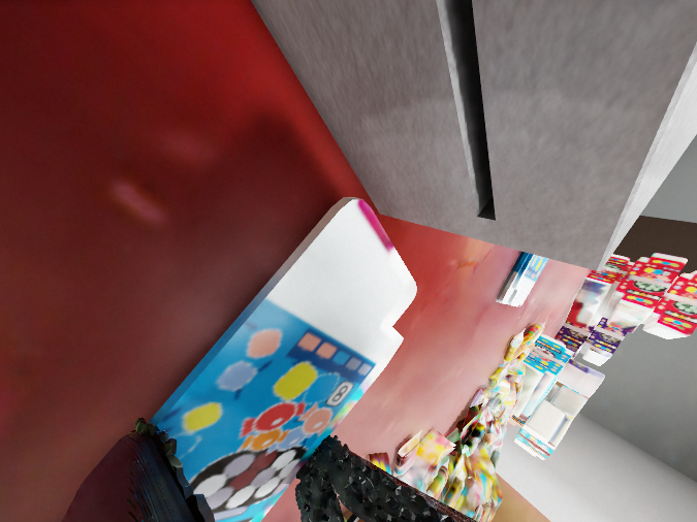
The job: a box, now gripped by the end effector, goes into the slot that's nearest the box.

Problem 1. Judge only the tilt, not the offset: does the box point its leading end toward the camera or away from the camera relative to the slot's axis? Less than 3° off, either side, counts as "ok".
ok
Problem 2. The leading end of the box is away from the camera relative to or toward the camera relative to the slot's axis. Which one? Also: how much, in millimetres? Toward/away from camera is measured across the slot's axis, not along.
Away, 26.6 mm
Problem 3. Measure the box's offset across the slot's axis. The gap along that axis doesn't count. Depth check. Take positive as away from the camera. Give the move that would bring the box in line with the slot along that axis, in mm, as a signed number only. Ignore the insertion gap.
-26.6
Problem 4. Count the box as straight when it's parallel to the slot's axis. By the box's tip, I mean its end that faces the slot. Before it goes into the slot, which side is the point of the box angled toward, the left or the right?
It's angled toward the right.
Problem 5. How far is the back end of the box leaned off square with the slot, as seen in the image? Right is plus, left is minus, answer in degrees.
-2°
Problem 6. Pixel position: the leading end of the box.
(393, 249)
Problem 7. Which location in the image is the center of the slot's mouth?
(471, 124)
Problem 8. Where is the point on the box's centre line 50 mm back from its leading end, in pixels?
(273, 395)
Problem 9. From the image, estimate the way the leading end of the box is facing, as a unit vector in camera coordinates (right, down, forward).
[0.64, -0.77, 0.03]
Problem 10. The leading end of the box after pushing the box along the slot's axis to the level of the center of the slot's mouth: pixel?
(428, 204)
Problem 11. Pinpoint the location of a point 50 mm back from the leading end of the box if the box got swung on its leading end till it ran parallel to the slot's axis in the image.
(278, 401)
